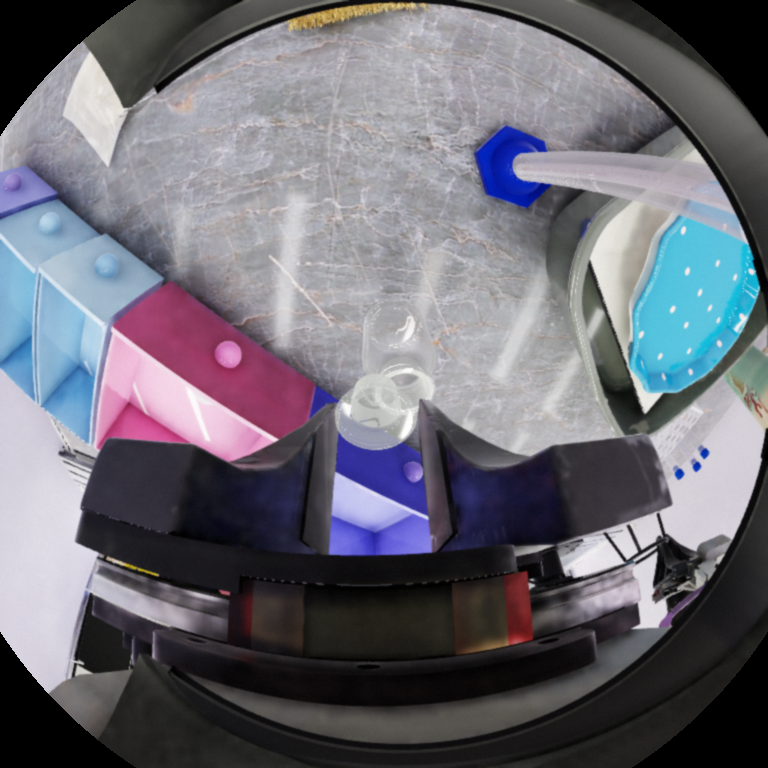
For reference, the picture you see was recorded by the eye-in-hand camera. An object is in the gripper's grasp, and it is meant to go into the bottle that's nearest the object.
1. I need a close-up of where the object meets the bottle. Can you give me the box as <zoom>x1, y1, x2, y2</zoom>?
<zoom>280, 310, 480, 510</zoom>
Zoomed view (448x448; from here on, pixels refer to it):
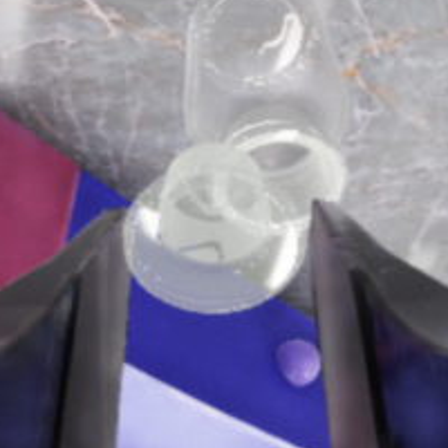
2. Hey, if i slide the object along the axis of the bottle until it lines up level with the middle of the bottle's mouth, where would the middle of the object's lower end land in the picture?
(213, 176)
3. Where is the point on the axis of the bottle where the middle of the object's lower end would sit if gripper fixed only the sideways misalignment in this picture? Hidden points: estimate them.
(280, 193)
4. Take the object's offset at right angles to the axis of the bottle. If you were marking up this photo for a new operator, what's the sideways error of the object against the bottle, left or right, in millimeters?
Left, 15.1 mm
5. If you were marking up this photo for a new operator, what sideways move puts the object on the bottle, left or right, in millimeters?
Right, 15.1 mm
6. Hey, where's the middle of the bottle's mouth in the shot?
(278, 186)
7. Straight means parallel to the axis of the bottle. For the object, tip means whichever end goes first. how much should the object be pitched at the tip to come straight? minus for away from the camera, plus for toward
+4°
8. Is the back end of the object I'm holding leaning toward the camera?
Yes.
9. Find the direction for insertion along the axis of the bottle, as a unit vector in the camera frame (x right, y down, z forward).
[-0.04, -0.60, 0.80]
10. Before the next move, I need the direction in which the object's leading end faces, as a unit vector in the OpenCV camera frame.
[-0.03, -0.54, 0.84]
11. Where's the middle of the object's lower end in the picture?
(214, 183)
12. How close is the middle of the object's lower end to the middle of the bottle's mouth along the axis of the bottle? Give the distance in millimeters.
2.9 mm
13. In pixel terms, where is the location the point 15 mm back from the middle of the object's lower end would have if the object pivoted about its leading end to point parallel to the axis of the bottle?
(215, 227)
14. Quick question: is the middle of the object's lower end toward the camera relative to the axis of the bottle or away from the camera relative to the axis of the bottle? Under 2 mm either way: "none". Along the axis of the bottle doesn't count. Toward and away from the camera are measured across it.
toward
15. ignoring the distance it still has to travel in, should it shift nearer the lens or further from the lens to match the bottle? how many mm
further from the lens, 4.8 mm
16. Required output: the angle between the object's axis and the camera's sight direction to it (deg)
34°
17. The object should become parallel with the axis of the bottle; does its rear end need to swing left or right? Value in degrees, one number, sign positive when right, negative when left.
+1
